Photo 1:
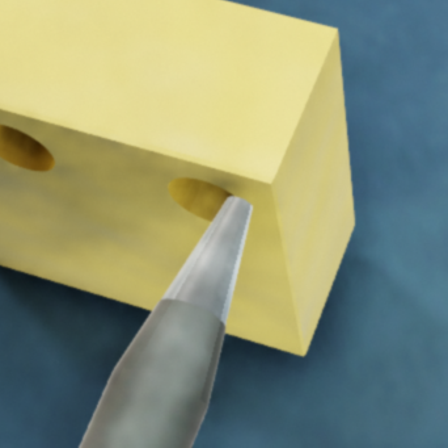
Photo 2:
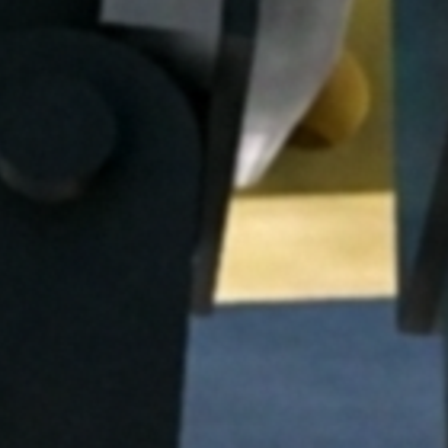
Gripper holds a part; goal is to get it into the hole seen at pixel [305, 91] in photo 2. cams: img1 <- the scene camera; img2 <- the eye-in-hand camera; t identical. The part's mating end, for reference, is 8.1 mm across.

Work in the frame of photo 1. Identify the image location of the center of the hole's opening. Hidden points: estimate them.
(208,202)
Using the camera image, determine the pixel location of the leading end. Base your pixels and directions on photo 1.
(240,203)
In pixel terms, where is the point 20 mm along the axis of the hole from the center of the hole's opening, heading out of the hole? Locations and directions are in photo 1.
(133,367)
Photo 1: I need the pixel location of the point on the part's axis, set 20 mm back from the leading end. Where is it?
(163,382)
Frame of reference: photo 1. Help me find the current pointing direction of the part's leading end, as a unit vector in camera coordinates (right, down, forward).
[0.30, -0.80, 0.51]
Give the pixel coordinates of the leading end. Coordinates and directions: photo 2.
(241,168)
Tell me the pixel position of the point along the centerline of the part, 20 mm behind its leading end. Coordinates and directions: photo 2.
(267,40)
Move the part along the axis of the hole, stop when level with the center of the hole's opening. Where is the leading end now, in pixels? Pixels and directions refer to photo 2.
(238,182)
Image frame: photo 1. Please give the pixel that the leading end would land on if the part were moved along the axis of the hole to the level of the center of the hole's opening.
(248,183)
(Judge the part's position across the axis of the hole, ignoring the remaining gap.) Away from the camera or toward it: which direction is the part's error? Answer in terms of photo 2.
Toward the camera.
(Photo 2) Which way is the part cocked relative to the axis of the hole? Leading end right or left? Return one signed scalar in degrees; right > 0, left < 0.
0
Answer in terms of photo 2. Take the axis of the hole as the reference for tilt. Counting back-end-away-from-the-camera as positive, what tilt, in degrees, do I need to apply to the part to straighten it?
-2 degrees
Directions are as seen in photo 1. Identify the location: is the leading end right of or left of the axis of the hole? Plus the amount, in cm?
right, 0.3 cm
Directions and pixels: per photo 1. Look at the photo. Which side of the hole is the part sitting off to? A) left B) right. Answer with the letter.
B
